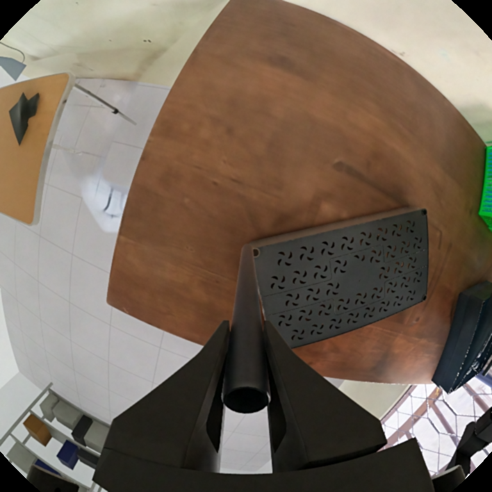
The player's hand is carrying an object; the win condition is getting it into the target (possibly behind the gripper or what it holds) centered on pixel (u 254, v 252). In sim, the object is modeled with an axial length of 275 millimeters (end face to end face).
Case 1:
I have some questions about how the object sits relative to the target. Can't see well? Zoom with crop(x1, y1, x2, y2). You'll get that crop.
crop(200, 180, 300, 280)
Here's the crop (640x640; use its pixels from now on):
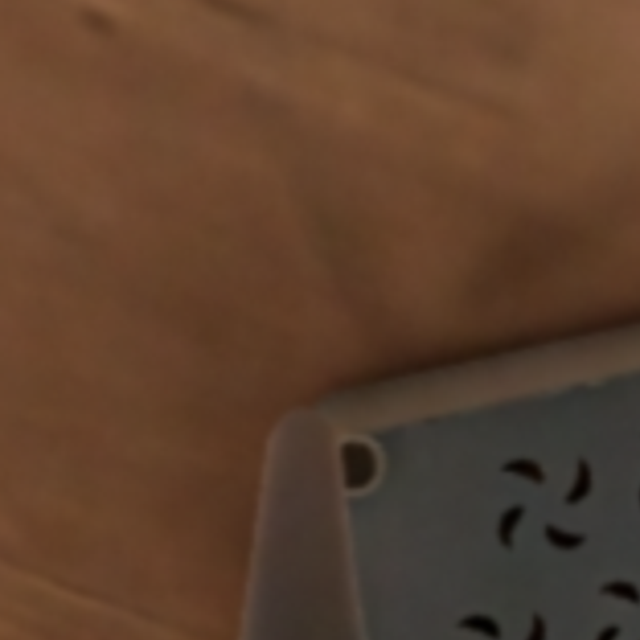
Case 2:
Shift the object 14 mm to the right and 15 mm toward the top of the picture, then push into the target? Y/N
No. That move goes the wrong way. Move the object 14 mm to the right and 15 mm toward the bottom of the picture. Then push it straight in.
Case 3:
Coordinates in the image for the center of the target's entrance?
(352, 465)
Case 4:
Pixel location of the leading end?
(303, 434)
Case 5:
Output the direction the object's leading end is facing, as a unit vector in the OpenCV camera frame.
[0.01, -0.17, 0.99]
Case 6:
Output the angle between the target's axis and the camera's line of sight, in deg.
13 degrees
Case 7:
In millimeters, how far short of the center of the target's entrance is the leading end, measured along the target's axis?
Can't tell exactly when looking along the axis: probably 8 to 45 mm. A look from the side would settle it.
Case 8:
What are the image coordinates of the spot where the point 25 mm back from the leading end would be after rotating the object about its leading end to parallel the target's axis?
(306, 456)
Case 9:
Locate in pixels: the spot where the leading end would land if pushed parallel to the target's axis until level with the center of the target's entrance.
(300, 407)
